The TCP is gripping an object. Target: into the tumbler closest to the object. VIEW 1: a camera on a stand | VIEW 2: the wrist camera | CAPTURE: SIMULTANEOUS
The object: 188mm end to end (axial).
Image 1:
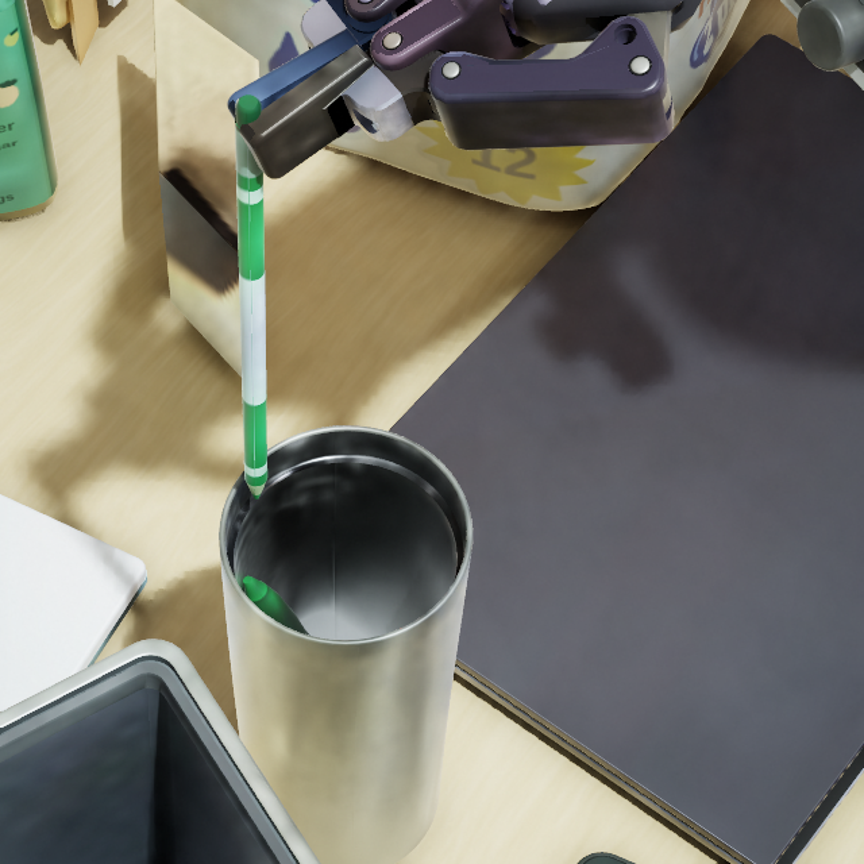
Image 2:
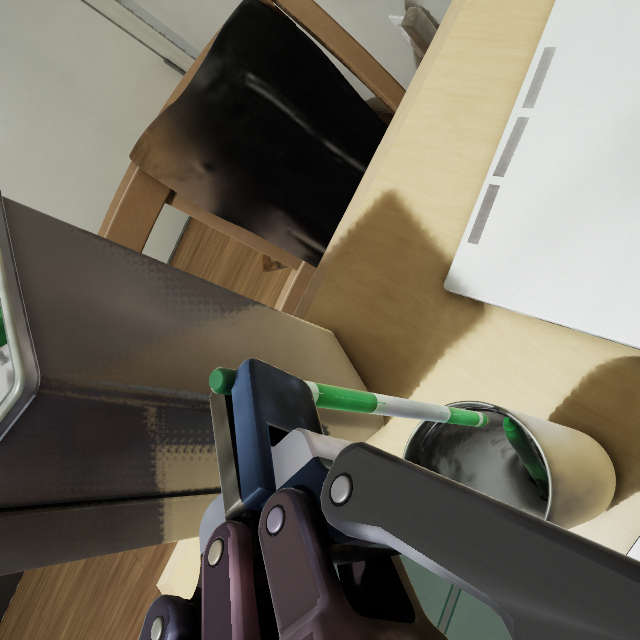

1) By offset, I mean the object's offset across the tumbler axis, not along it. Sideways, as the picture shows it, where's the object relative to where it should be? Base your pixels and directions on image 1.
Too far left

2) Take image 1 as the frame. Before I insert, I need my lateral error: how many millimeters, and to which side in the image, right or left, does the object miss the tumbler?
27.7 mm, left
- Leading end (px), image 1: (256,497)
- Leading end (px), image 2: (488,420)
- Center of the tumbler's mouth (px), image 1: (345,532)

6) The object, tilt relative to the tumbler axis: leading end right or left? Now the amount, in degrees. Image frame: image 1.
Left, 1°

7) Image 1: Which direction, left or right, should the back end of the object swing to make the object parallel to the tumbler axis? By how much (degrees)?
Left, 1°

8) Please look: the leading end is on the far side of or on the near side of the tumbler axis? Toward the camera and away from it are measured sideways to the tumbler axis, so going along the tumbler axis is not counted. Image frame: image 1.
Far side
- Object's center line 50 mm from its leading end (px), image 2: (448,414)
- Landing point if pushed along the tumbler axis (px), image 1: (256,497)
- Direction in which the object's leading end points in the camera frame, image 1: [-0.05, 0.56, 0.83]
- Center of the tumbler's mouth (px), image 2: (469,478)
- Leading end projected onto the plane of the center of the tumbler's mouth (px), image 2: (488,420)
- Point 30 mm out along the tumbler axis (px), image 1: (345,480)
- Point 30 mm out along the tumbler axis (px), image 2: (445,479)

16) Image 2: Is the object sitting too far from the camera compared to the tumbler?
No

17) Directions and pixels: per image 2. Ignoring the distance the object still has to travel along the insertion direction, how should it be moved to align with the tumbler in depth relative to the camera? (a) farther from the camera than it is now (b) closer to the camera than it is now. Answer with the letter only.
a
